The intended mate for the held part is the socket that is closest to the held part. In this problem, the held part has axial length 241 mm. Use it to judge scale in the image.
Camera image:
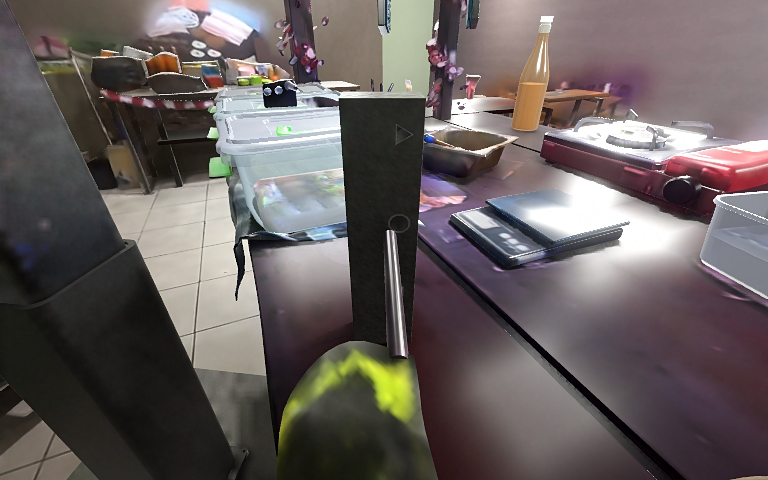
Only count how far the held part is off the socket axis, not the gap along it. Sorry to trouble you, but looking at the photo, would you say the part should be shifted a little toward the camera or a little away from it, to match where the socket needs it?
away
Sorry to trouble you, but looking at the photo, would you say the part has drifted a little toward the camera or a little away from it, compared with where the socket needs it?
toward
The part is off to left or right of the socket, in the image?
Left
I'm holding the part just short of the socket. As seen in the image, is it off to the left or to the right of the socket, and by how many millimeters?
To the left, 7 mm
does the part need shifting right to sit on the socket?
yes
